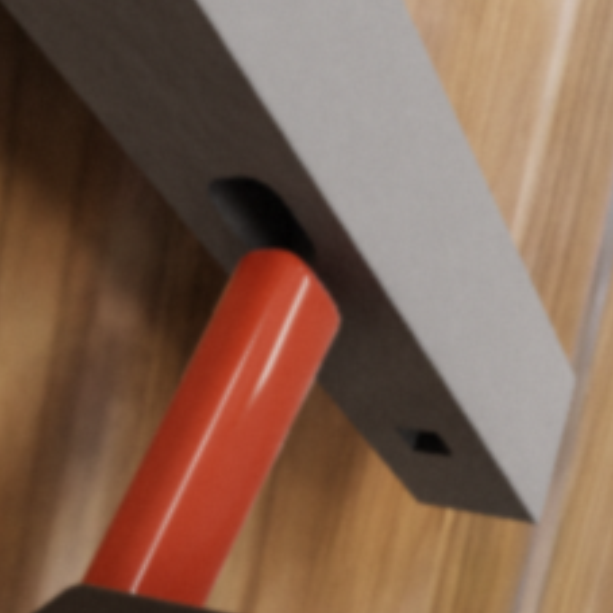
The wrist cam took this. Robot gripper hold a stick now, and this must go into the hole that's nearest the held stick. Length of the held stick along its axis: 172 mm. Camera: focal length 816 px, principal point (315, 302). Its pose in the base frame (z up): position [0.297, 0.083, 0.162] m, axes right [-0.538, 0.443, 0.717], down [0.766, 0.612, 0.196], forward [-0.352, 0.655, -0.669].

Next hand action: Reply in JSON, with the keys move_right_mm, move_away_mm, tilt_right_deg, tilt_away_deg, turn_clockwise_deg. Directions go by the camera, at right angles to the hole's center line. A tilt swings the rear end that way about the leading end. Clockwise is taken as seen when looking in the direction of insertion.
{"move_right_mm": -9.4, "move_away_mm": -3.7, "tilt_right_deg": 0, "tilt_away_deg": 0, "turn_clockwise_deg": 0}

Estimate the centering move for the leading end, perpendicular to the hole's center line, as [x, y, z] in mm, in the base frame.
[0.8, -9.3, -3.8]

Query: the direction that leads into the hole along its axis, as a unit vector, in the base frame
[-0.98, 0.00, -0.22]

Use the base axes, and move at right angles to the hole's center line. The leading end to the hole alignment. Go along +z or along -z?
-z

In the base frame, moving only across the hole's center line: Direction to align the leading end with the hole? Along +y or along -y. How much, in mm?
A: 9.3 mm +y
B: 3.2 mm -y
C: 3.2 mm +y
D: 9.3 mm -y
D

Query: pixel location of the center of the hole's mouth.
(262, 223)

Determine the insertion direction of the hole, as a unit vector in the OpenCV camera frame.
[0.37, -0.79, 0.49]

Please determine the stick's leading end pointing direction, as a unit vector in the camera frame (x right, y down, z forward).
[0.37, -0.79, 0.49]

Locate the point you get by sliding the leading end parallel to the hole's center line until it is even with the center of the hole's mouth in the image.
(306, 259)

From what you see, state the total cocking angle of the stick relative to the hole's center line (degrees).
0
